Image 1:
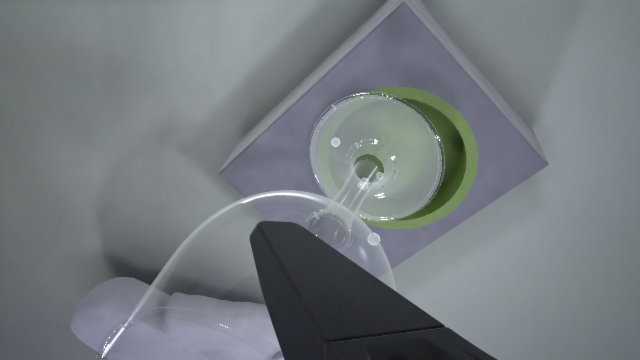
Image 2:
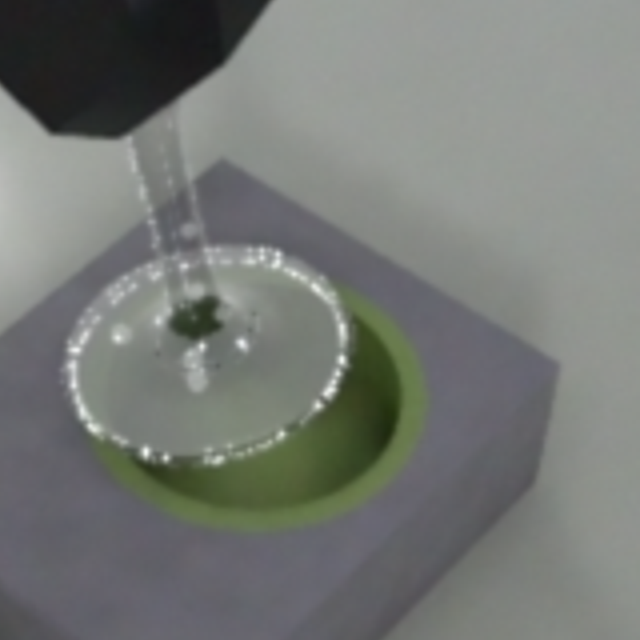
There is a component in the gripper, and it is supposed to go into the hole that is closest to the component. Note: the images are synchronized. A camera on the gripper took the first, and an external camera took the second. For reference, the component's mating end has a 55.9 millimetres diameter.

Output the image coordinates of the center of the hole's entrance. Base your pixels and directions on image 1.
(396, 162)

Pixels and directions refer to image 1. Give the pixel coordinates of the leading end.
(375, 158)

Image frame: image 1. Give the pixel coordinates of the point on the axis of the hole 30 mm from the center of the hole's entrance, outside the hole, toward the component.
(393, 198)

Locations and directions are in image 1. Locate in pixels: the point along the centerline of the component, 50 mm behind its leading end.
(341, 212)

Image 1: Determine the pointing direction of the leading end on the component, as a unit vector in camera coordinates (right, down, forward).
[0.31, -0.38, 0.87]

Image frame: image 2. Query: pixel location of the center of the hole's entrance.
(254, 391)

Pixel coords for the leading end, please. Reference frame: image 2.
(207, 358)

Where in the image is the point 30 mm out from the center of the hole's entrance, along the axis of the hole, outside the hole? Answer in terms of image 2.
(256, 282)

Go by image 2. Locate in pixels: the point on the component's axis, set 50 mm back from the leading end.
(159, 151)

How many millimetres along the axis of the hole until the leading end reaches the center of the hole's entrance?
5.6 mm

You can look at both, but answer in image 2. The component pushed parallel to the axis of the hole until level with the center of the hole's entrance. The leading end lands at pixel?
(207, 378)

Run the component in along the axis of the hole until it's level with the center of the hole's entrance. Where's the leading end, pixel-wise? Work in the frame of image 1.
(375, 152)

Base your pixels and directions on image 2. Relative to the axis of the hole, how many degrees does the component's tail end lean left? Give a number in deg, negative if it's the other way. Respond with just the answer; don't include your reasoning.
9.1

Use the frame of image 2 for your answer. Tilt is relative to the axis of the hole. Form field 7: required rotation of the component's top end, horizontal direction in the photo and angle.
Right, 9.1°

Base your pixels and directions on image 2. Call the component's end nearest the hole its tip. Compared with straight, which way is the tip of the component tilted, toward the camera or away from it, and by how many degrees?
Toward the camera, 3.8°

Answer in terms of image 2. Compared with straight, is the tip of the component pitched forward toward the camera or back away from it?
The tip is pitched forward toward the camera.

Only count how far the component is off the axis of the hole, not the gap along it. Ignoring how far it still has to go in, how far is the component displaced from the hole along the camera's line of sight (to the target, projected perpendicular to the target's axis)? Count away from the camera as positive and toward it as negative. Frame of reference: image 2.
+3.2 mm

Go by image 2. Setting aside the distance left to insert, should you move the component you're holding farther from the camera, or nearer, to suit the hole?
Nearer
